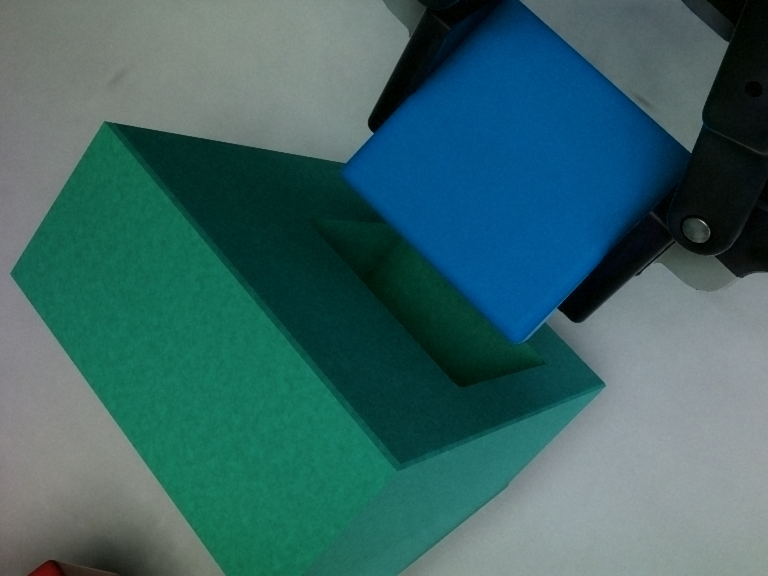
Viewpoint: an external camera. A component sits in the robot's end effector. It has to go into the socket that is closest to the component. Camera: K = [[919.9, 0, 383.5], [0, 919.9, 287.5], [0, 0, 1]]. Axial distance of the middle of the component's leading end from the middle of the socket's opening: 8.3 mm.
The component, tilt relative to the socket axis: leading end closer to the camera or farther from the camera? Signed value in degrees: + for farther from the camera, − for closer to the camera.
-16

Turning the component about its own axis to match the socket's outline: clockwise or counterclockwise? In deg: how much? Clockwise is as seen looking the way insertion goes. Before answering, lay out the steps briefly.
Across its leading end, its midline runs from [359, 191] to [519, 346]
Matched to the socket, that would run from [365, 195] to [516, 344]
So it's rolled about 11° counterclockwise
=> clockwise, 11°

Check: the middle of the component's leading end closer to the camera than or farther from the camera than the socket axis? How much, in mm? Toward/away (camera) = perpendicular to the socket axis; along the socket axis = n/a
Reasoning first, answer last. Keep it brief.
Leading end at [437, 267], socket at [433, 295]
Gap along the axis ≈ 8.3 mm
Pushed straight in, it lands at [415, 293]
Its miss has a component of 10.7 px closer to the camera
Scale that way ≈ 1.48 px/mm
Offset = 10.7 / 1.48 = 7.2 mm
=> closer, 7.2 mm

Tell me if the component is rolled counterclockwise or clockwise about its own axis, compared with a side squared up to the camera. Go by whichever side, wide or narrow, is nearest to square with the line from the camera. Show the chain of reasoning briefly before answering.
Across its leading end, its midline runs from [359, 191] to [519, 346]
Square to the camera, that would run from [357, 189] to [518, 345]
So it's rolled about 8° clockwise
=> clockwise

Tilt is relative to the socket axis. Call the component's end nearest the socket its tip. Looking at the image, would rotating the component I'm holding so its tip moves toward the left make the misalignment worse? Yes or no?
Yes

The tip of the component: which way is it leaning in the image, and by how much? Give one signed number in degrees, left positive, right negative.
4°
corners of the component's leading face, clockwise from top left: [334, 172], [379, 206], [522, 344], [515, 347]
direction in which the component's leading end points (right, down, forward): [-0.69, 0.72, 0.09]
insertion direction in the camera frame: [-0.59, 0.72, 0.36]
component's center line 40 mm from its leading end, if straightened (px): [557, 126]
